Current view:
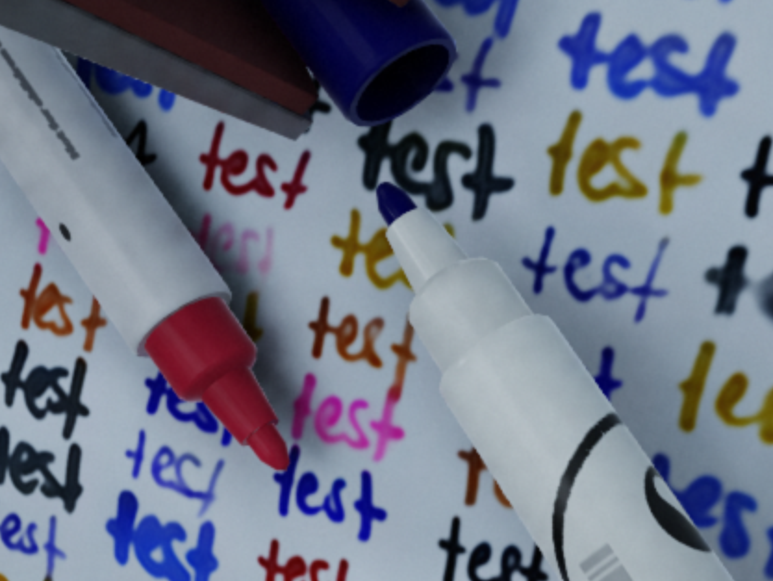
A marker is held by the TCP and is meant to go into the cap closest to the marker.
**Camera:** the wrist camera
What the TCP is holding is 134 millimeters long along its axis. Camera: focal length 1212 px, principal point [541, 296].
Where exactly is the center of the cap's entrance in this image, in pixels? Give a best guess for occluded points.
[403, 83]
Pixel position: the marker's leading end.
[380, 182]
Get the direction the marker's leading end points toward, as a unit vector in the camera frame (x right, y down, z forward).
[-0.54, -0.78, 0.30]
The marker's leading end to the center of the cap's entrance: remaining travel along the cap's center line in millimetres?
6.0 mm
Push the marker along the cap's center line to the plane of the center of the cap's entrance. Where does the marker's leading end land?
[353, 146]
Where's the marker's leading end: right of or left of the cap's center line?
Left
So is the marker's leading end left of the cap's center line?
Yes
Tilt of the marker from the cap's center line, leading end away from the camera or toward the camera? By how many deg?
6 deg away
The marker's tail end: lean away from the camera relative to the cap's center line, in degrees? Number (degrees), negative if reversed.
-6
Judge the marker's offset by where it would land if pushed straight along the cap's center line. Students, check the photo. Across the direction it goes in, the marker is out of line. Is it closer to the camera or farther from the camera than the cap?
Farther
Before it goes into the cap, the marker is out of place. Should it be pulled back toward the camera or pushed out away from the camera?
Pulled back
